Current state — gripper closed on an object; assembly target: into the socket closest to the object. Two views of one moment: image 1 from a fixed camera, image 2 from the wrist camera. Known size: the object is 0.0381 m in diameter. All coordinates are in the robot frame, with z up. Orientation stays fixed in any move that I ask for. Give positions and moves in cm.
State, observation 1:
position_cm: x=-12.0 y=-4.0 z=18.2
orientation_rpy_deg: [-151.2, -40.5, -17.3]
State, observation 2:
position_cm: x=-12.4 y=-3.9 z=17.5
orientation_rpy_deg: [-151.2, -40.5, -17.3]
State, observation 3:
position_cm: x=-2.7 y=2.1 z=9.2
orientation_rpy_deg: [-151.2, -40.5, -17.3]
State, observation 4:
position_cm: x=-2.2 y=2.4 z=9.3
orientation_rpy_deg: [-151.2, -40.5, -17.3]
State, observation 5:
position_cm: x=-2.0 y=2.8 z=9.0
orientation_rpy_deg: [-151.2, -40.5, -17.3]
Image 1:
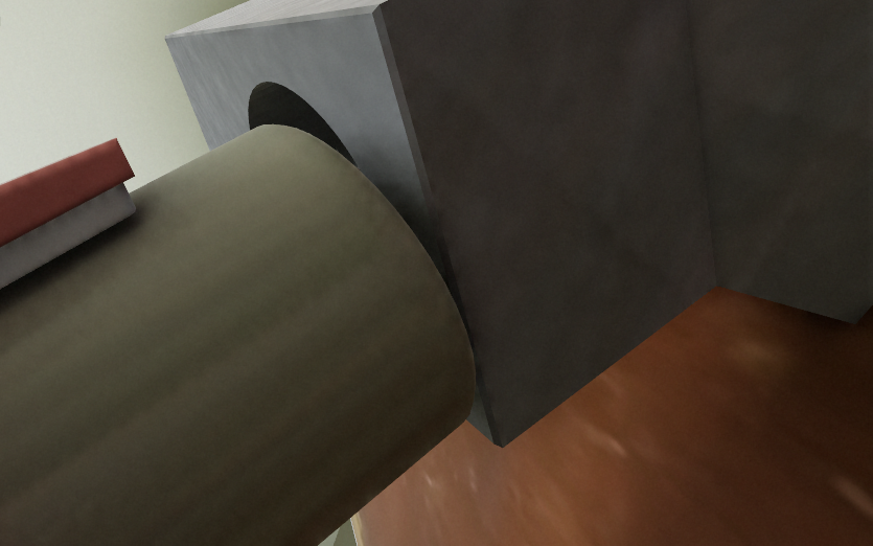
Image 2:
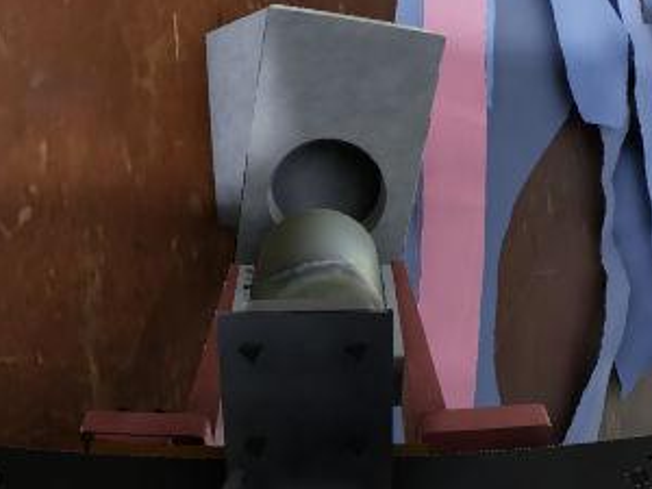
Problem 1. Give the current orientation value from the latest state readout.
[-151.2, -40.5, -17.3]
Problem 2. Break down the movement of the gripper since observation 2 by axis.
x=10.4 y=6.7 z=-8.5
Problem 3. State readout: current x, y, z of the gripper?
x=-2.0 y=2.8 z=9.0
